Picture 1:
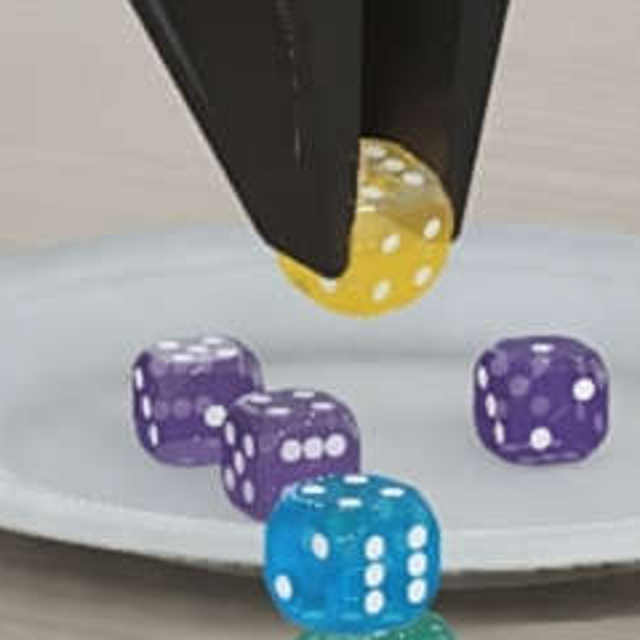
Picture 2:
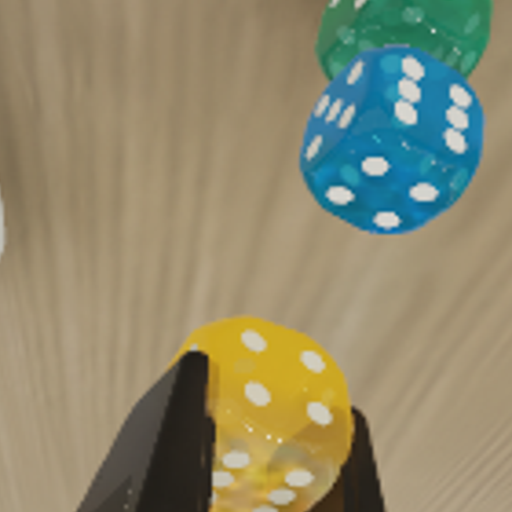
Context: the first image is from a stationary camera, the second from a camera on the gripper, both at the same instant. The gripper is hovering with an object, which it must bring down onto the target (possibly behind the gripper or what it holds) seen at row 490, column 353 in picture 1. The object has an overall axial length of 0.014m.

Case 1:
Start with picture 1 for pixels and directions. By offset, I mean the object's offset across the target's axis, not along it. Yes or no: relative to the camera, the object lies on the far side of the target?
Yes
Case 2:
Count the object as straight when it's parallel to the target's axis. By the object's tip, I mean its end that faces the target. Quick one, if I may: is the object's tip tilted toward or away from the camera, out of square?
Away
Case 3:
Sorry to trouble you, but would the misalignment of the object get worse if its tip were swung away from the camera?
Yes
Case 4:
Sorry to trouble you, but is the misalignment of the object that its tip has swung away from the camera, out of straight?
Yes
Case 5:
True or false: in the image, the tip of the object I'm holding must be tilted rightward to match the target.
True
